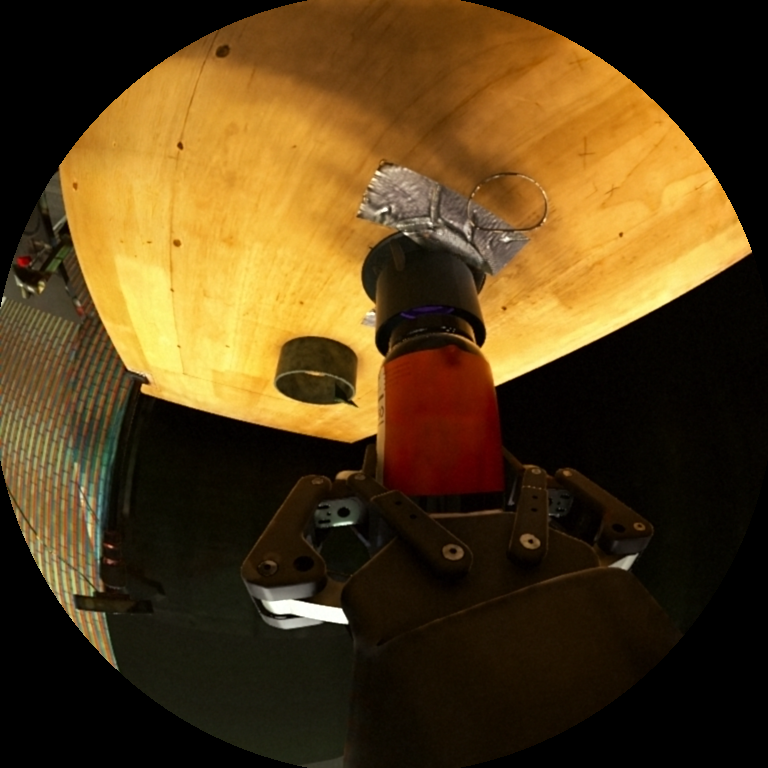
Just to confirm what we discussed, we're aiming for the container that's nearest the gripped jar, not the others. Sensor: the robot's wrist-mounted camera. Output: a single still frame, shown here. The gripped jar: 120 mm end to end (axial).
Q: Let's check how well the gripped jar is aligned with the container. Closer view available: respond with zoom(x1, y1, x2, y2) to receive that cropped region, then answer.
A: zoom(230, 220, 620, 610)
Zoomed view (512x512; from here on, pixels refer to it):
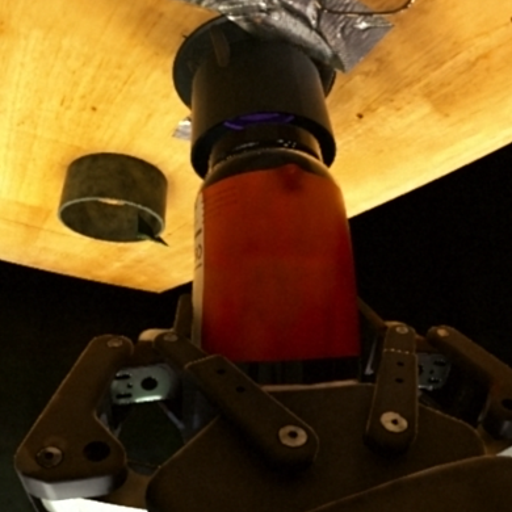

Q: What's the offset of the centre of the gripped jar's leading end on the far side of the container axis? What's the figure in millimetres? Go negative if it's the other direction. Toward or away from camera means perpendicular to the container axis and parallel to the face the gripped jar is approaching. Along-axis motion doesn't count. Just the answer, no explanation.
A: -9.8

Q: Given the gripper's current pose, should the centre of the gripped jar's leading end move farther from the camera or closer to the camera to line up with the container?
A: Farther

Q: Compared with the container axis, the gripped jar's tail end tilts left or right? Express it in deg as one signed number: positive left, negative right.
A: 0

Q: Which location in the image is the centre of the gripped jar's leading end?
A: (264, 156)

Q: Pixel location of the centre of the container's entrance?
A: (264, 160)

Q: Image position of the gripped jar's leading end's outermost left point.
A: (210, 161)

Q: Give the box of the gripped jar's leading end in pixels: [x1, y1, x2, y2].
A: [210, 121, 319, 183]

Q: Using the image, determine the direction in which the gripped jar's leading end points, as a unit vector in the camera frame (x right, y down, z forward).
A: [0.02, -0.91, 0.41]

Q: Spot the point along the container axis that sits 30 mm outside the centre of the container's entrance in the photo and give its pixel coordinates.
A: (268, 210)

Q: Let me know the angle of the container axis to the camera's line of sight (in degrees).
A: 56 deg

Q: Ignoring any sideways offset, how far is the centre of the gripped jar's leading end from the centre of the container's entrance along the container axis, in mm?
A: 3.9 mm

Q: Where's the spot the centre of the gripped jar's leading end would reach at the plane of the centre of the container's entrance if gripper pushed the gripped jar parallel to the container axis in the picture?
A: (264, 150)
